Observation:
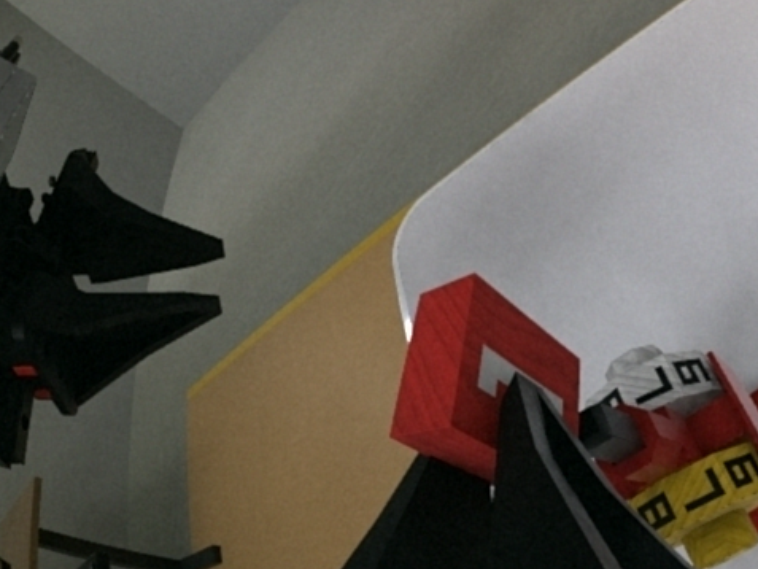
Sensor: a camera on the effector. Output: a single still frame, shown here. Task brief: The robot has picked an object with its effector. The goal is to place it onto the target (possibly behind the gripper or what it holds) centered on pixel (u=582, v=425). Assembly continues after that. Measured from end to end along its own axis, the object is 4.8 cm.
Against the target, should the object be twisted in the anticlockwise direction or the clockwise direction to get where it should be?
anticlockwise
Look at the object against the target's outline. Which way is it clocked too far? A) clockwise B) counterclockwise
A
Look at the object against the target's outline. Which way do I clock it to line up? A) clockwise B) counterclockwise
B
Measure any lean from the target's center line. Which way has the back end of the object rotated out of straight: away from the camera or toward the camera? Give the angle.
Away from the camera, 7°
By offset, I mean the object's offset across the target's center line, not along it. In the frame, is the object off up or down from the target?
down
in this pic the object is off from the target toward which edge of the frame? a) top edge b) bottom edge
b
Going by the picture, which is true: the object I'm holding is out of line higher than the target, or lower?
lower
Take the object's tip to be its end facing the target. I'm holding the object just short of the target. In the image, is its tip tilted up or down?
Down
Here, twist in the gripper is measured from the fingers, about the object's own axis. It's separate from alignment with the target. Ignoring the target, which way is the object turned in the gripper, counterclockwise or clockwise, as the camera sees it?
It's turned clockwise in the gripper.
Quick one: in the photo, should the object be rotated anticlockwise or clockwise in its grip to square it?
It should be rotated anticlockwise in its grip.
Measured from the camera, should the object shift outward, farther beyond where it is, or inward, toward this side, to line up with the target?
Inward
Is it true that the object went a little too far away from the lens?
Yes
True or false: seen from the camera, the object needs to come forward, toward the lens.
True
